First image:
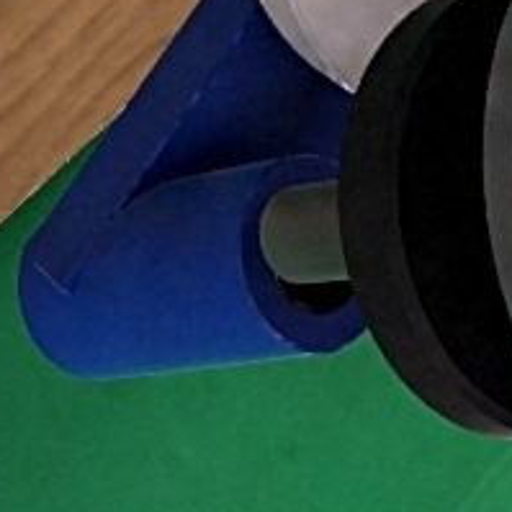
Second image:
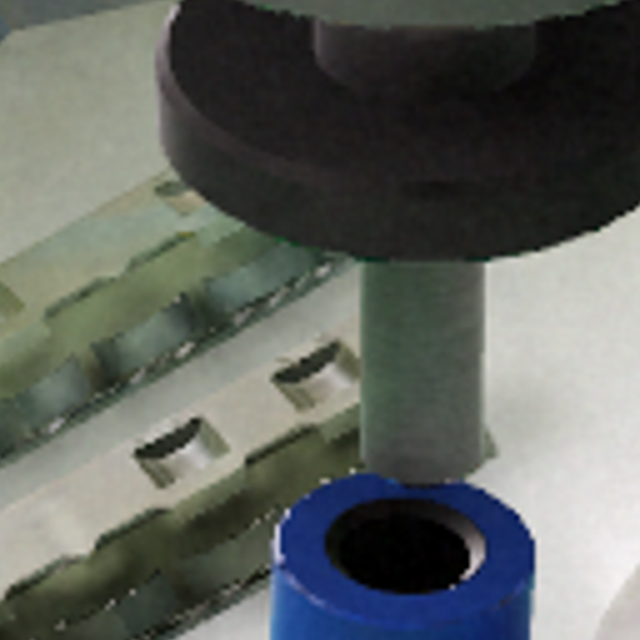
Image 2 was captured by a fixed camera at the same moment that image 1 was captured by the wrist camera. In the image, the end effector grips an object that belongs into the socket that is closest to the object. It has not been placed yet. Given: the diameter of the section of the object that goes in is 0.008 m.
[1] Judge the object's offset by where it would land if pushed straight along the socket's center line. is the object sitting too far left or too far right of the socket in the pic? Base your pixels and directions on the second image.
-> too far right

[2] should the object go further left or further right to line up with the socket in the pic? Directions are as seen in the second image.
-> further left

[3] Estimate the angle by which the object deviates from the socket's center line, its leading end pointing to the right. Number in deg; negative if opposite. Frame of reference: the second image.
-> 1

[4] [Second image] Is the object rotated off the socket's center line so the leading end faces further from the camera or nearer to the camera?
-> Nearer

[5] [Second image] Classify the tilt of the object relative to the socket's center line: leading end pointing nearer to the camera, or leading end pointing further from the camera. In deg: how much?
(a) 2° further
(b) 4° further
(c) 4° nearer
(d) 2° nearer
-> d

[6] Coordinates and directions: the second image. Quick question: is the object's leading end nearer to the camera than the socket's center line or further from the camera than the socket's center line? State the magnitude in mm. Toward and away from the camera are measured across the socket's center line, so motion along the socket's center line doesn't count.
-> Further, 5 mm

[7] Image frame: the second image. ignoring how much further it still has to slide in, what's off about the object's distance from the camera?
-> it's too far
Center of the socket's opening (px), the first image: (316, 252)
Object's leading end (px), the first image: (292, 235)
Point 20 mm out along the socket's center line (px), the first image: (487, 230)
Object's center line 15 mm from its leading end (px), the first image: (416, 220)
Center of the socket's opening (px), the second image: (406, 547)
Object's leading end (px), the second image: (421, 460)
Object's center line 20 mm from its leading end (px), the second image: (423, 196)
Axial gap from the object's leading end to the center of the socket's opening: 3 mm
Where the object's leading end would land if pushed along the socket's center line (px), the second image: (420, 500)
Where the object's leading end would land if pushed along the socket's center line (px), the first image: (267, 238)

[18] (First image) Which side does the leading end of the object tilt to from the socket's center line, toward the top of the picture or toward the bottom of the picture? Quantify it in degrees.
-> Up, 1°
